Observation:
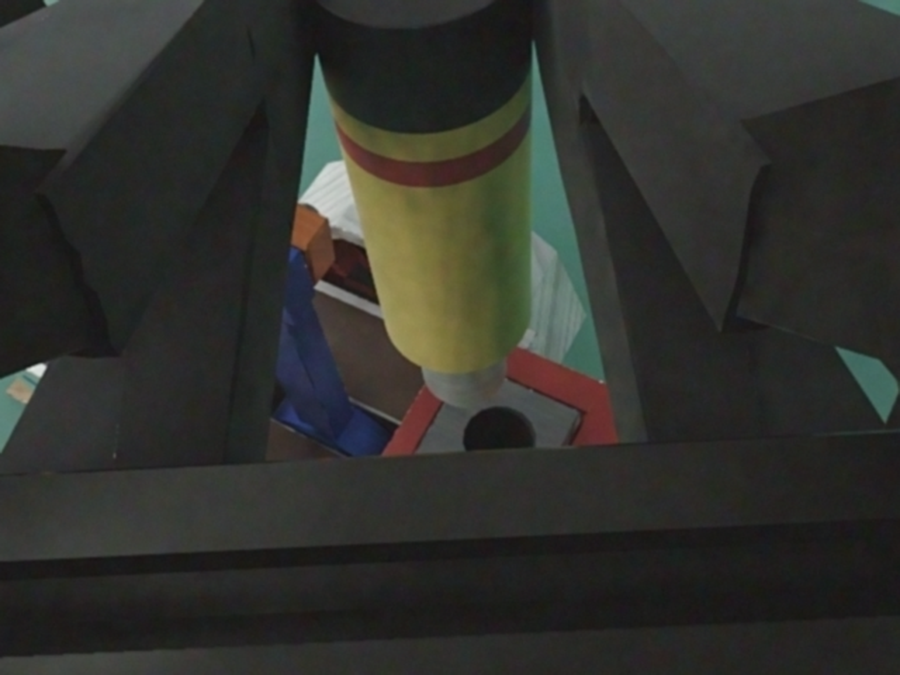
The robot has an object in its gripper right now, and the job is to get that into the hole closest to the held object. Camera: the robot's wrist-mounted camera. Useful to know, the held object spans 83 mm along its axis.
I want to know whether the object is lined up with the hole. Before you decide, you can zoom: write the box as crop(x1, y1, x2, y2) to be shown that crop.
crop(220, 150, 690, 620)
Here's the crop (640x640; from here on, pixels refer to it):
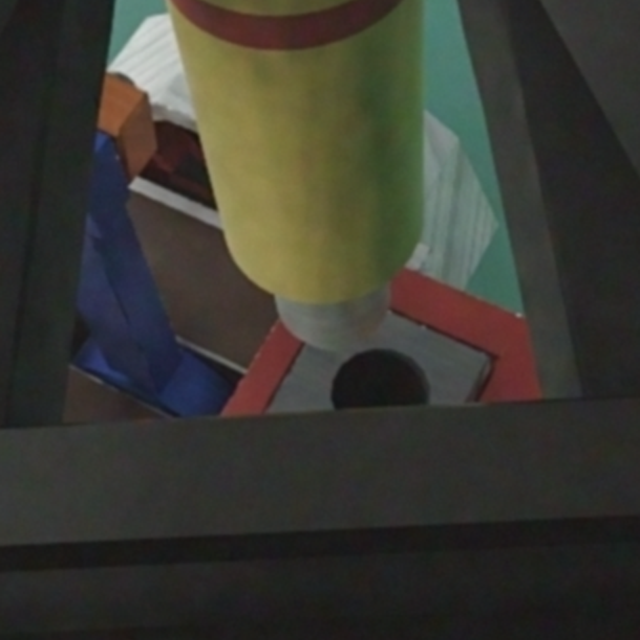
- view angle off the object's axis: 29°
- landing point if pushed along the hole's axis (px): (347,413)
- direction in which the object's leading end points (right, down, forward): [0.07, 0.51, 0.85]
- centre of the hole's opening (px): (380,393)
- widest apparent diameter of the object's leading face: 102 px
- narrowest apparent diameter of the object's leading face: 89 px
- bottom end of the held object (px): (334,308)
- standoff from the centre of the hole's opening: 33.1 mm
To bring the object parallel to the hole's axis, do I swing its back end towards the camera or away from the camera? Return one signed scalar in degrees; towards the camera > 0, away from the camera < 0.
1
